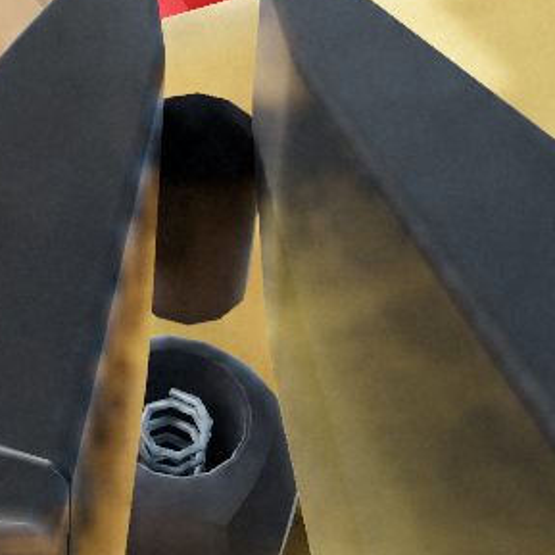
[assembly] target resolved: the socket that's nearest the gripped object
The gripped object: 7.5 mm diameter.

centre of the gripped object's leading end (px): (185, 278)
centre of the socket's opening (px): (177, 411)
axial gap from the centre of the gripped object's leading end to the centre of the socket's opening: 13.7 mm
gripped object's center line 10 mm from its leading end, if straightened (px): (196, 174)
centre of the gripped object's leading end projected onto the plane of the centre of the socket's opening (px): (172, 404)

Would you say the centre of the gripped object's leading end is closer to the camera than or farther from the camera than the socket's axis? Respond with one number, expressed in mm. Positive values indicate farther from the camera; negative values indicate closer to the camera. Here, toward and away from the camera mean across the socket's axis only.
0.4

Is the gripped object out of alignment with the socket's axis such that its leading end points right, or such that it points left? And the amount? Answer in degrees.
0 degrees

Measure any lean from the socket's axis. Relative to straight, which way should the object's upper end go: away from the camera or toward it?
Its upper end should go toward the camera.

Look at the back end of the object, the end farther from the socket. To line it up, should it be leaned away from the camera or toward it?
Toward it
